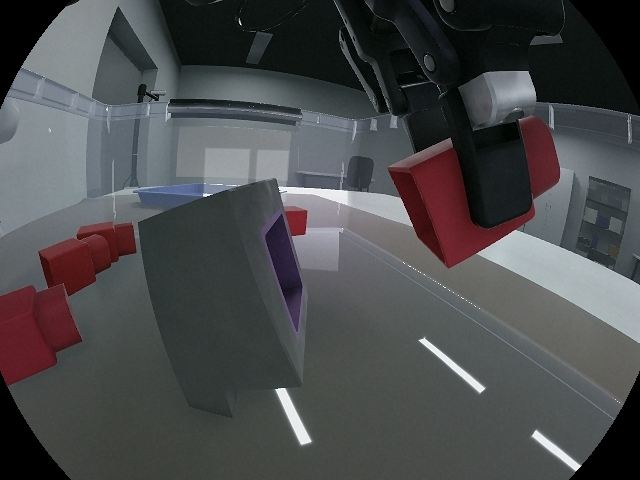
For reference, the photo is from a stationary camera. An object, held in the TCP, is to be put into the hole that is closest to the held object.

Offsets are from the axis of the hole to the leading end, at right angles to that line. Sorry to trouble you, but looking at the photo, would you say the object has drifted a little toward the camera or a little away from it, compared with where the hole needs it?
toward
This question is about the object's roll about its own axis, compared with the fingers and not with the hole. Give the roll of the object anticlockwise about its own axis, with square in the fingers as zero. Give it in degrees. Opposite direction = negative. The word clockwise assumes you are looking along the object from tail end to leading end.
-2
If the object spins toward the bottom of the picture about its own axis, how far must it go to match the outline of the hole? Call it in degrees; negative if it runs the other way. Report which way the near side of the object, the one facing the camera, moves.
2
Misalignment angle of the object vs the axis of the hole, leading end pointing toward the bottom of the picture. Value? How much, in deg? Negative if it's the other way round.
13
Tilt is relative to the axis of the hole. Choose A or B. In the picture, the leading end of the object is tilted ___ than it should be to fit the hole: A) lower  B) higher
A
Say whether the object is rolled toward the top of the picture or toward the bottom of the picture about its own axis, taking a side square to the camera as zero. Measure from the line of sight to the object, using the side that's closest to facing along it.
Down
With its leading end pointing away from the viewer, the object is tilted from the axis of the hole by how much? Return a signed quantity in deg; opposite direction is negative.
10
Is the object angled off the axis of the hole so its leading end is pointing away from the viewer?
Yes
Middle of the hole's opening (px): (288, 267)
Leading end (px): (415, 211)
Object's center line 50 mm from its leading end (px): (520, 157)
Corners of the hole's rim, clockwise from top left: (282, 212), (302, 285), (297, 334), (264, 236)
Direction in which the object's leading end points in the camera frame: [-0.88, 0.44, 0.21]
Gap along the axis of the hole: 46 mm
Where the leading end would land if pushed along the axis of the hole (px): (278, 242)
